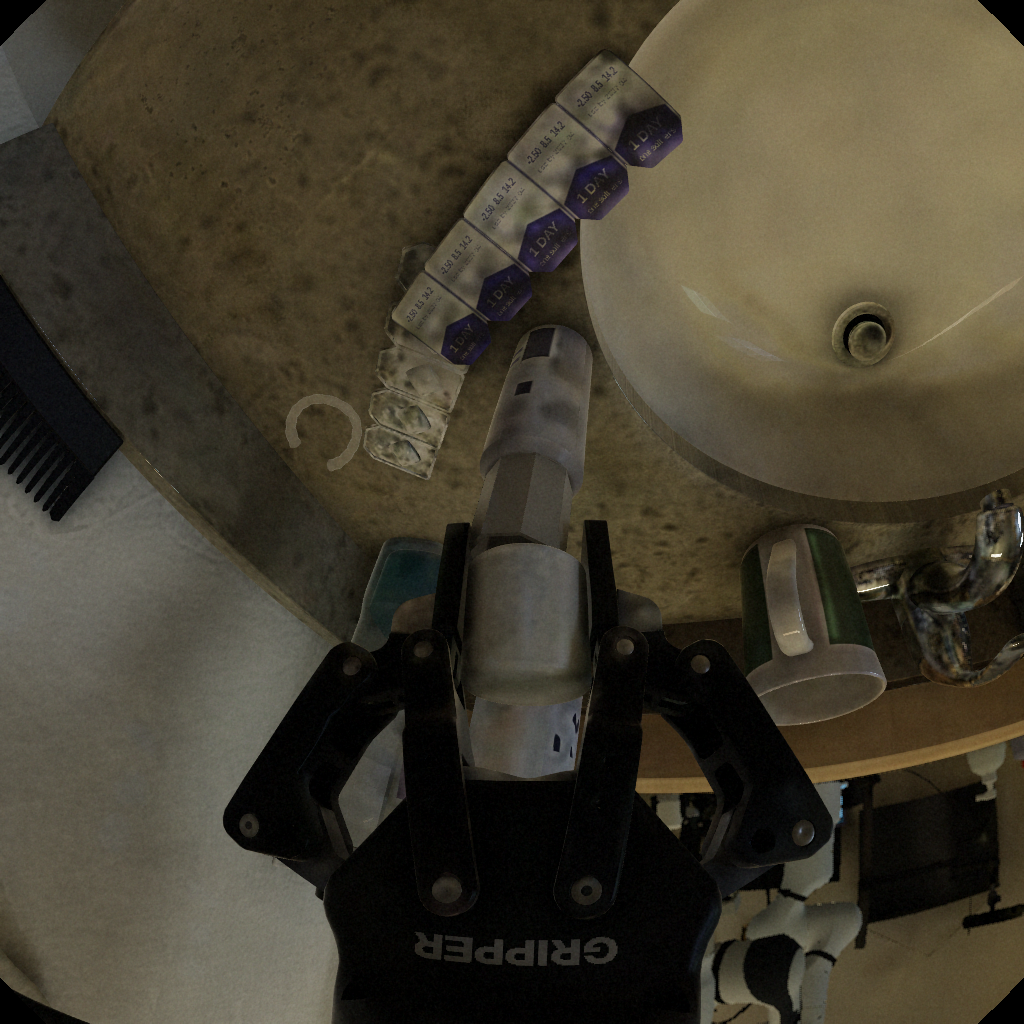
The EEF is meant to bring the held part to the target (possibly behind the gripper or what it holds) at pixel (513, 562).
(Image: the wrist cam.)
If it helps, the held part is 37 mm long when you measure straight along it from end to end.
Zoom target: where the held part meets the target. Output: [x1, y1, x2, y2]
[400, 490, 630, 720]
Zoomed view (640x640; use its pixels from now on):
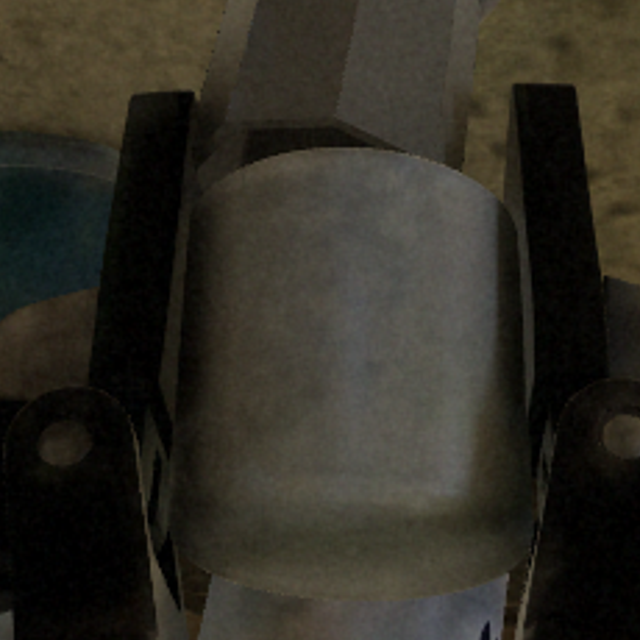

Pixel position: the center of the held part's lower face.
[352, 231]

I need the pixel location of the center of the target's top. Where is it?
[316, 201]

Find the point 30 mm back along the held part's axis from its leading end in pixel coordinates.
[344, 494]

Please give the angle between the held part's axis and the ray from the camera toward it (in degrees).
58 degrees

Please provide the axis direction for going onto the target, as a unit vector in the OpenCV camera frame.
[0.17, -0.75, 0.64]

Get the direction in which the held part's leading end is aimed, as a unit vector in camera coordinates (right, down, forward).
[0.04, -0.77, 0.63]

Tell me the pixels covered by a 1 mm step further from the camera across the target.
5.2

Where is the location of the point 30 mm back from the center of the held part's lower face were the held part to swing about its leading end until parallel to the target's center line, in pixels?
[305, 489]

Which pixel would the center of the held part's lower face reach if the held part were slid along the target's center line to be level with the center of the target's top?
[355, 216]

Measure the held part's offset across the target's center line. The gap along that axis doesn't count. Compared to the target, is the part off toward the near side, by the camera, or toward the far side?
Toward the far side, 1.5 mm.

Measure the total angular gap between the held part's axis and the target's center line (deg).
7 degrees
